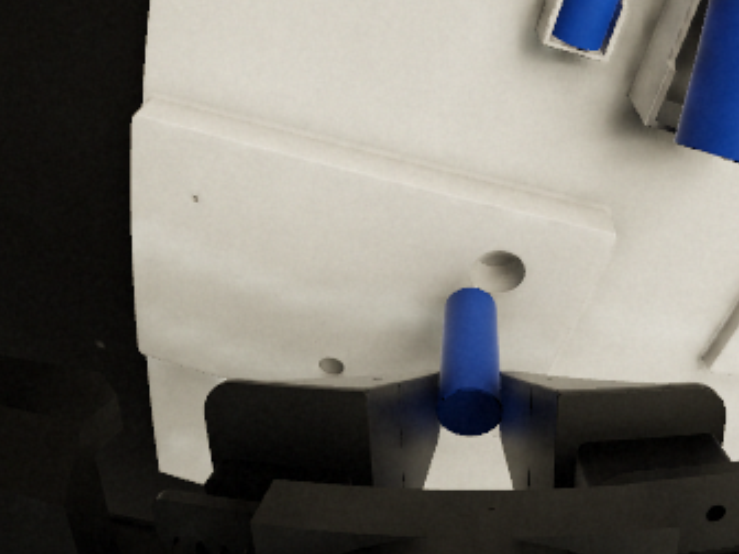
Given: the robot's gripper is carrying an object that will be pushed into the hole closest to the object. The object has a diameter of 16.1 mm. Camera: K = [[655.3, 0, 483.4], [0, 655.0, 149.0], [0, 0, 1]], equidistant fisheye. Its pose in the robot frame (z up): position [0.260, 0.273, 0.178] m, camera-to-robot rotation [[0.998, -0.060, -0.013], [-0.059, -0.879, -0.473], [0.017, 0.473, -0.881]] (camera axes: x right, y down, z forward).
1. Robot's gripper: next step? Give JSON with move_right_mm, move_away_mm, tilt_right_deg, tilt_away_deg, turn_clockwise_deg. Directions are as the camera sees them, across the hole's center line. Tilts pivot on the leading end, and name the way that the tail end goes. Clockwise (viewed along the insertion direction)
{"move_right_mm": 8.8, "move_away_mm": -7.2, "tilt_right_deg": 0, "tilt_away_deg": 10, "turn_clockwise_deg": 0}

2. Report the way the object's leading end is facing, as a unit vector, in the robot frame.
[-0.01, -0.18, -0.98]

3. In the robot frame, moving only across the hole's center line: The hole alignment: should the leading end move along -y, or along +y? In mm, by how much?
+y, 6.9 mm

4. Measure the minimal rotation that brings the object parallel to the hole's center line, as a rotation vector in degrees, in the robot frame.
[10, 0, 0]

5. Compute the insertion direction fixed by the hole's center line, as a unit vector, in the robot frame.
[0.00, 0.00, -1.00]

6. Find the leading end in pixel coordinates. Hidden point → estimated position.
(470, 309)

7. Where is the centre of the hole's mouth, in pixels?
(497, 272)

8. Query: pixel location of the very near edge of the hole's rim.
(497, 251)

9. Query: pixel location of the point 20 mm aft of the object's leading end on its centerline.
(470, 346)

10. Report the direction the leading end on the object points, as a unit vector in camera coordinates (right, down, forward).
[-0.01, -0.31, 0.95]

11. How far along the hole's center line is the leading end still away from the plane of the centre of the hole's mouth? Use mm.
8.5 mm

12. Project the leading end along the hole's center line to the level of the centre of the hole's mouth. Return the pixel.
(470, 291)
